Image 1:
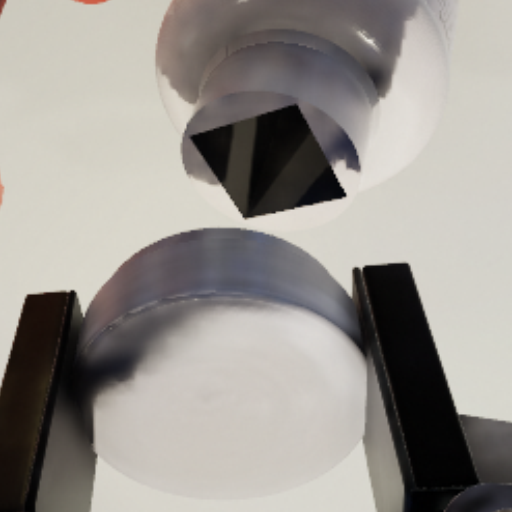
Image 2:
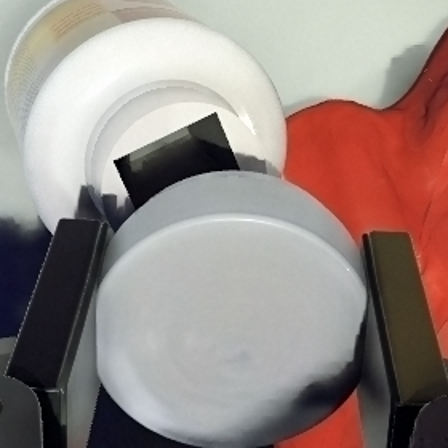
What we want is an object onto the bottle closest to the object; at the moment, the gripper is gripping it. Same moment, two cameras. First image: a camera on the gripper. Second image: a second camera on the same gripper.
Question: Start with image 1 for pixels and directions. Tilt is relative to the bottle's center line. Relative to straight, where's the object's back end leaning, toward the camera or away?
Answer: It's leaning toward the camera.
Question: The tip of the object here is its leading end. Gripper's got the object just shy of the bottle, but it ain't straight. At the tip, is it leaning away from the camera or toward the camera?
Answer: Away
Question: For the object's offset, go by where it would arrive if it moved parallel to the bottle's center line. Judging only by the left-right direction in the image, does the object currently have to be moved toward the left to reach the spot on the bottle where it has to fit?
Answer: Yes
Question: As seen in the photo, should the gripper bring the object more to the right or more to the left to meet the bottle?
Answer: It should bring it more to the left.
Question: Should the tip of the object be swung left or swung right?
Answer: It should be swung right.
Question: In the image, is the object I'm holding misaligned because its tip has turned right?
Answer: No
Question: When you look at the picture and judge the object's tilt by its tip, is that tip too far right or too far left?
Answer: The tip is too far left.
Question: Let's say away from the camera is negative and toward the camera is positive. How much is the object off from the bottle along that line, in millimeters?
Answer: +2.6 mm
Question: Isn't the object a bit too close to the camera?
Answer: Yes
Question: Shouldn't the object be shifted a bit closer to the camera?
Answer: No
